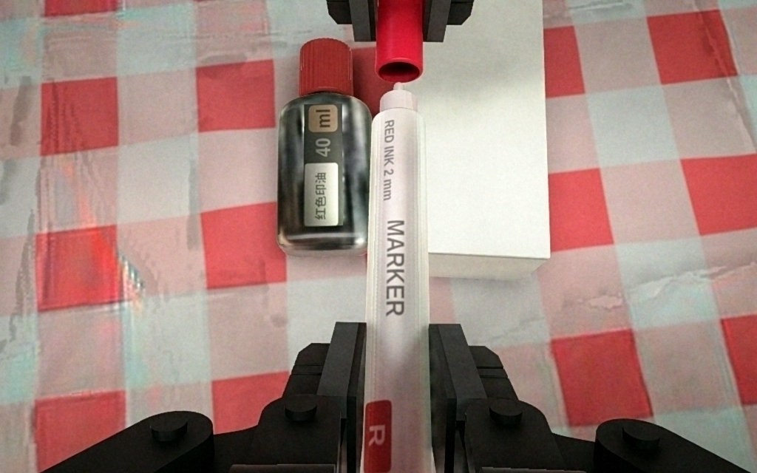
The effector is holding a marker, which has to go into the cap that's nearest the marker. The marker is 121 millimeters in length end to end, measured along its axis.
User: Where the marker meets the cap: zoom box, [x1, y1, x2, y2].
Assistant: [310, 0, 540, 230]
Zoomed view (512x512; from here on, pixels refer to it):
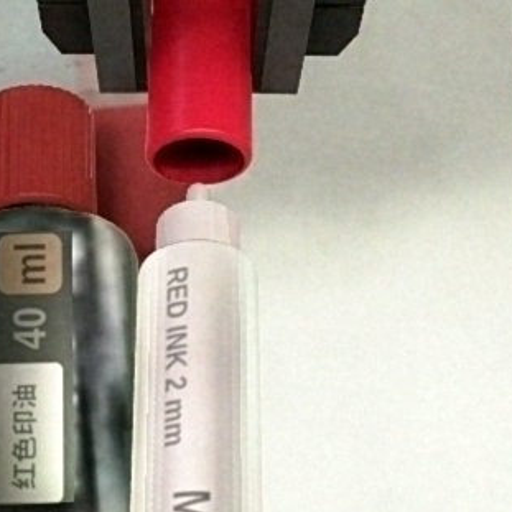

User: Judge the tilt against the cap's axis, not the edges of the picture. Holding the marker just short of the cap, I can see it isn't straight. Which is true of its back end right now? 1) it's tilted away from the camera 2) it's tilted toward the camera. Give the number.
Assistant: 2

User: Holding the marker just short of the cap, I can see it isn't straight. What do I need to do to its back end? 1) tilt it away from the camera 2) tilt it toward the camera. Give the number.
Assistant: 1

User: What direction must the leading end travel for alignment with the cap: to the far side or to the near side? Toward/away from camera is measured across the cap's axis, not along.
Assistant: Far side
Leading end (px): [198, 186]
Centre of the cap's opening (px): [199, 161]
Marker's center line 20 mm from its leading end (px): [197, 313]
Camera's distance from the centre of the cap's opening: 18.3 cm
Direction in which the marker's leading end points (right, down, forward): [0.02, -0.88, 0.47]
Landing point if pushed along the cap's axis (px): [199, 153]
